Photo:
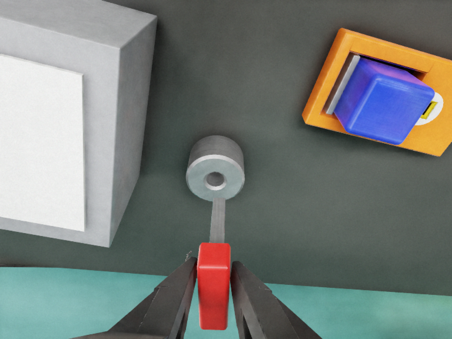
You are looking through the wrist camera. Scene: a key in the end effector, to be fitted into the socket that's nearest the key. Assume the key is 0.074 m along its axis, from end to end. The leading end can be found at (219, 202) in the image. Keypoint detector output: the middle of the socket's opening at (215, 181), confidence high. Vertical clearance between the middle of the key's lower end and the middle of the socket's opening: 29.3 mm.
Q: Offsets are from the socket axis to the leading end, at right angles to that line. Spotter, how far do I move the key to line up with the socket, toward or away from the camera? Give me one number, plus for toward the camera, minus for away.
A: -5.5 mm
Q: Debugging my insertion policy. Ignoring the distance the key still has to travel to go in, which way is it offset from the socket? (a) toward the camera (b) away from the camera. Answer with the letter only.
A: a
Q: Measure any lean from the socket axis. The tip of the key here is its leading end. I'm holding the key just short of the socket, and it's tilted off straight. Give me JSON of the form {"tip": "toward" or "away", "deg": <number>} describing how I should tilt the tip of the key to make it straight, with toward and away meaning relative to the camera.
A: {"tip": "toward", "deg": 4}
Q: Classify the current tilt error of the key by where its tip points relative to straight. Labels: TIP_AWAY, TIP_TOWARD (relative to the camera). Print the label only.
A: TIP_AWAY
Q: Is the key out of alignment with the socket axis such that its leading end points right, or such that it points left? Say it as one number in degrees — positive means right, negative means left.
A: 1
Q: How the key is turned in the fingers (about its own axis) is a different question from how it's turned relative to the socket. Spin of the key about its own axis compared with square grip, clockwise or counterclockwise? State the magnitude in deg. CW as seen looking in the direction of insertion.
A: Unclear from this view: probably between 9° clockwise and 19° counterclockwise. A closer look or another angle would help.
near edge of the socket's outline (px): (215, 172)
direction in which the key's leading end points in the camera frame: [0.02, -0.52, 0.85]
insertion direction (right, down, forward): [0.01, -0.58, 0.82]
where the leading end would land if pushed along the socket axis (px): (220, 175)
